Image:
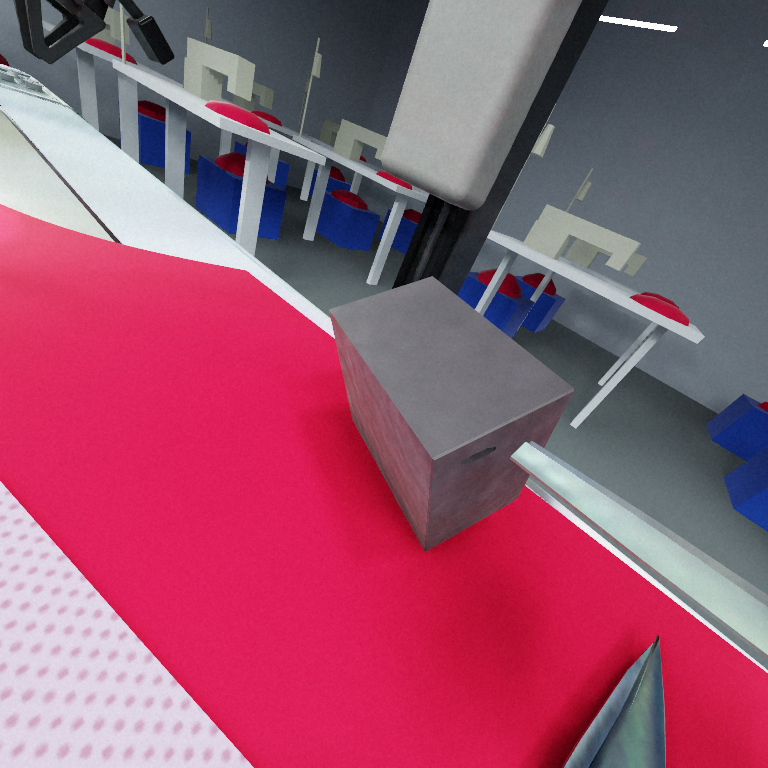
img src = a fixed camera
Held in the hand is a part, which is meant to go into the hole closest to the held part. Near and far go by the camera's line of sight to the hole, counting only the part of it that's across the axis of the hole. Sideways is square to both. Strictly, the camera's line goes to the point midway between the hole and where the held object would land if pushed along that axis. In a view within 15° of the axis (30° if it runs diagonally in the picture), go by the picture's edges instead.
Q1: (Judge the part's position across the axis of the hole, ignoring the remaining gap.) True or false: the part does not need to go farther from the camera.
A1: False

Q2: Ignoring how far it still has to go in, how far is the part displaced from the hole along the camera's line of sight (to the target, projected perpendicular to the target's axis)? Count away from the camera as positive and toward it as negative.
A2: -4.8 mm

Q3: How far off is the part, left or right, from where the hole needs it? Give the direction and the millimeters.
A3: 7.6 mm right

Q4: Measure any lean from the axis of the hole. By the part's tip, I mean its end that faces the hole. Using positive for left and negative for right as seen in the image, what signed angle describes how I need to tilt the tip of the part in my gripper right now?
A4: -13°

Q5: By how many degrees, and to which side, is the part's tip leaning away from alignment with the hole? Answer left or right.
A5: 13 degrees, left
